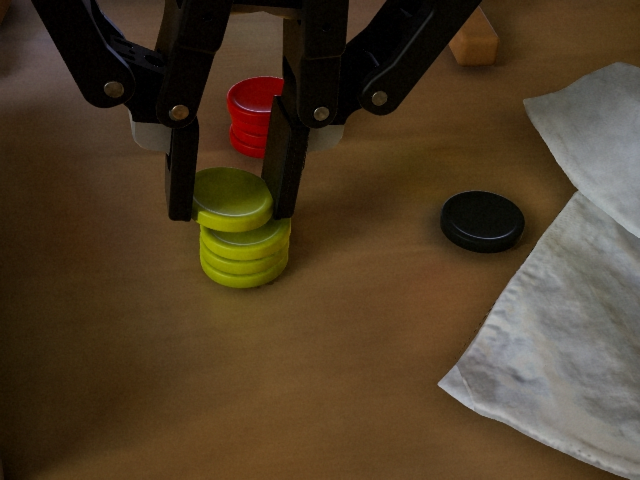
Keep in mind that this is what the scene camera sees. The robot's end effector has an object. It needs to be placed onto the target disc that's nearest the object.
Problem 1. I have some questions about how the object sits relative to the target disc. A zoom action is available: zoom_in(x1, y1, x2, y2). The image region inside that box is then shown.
zoom_in(120, 130, 330, 340)
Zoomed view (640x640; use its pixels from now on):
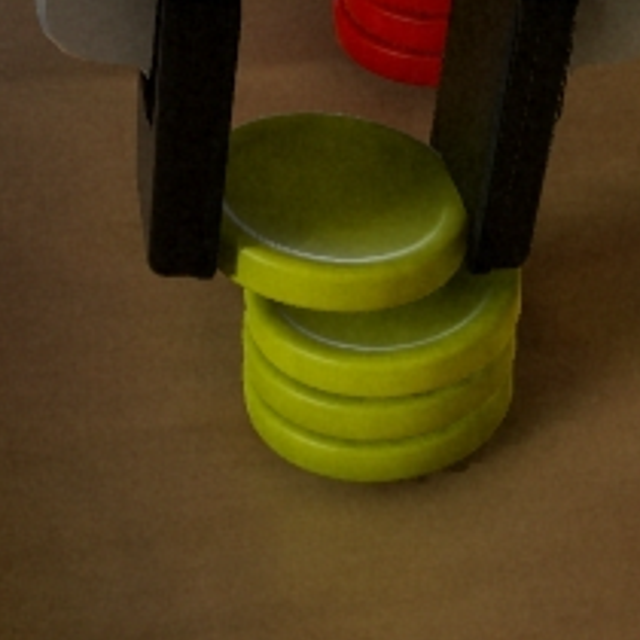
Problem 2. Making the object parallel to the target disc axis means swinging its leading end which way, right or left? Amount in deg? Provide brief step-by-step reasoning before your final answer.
Leading end at (328, 228)
10 mm back along its center line: (337, 156)
If it were straight, that would be at (321, 158)
The difference has a component of 16.1 px right
At about 9.1 px/mm, that's 16.1 / 9.1 = 1.8 mm
Its top leans asin(1.8 / 10) = 10° that way, so its leading end points left
Answer: 10° right
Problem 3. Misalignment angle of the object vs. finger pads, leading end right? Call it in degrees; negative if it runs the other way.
0
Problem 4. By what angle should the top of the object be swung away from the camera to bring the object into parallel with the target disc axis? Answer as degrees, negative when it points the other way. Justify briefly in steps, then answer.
Leading end at (328, 228)
10 mm back along its center line: (337, 156)
If it were straight, that would be at (321, 158)
The difference has a component of 2.2 px away from the camera
At about 5.49 px/mm, that's 2.2 / 5.49 = 0.4 mm
Its top leans asin(0.4 / 10) = 2° that way, so its leading end points towards the camera
Answer: -2
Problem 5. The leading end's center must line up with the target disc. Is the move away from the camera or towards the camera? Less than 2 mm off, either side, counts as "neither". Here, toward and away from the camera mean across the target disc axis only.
neither
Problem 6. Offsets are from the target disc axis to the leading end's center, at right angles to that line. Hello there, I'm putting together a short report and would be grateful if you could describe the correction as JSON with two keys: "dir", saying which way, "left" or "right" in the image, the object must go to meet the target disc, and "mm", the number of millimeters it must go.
{"dir": "right", "mm": 5.8}
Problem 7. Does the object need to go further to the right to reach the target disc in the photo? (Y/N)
Y
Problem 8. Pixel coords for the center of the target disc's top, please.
(382, 271)
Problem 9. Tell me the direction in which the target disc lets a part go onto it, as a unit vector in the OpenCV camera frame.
[-0.01, 0.74, 0.67]
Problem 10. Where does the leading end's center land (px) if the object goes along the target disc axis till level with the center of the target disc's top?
(331, 268)
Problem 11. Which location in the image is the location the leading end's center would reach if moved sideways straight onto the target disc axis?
(379, 231)
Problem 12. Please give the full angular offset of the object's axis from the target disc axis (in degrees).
10
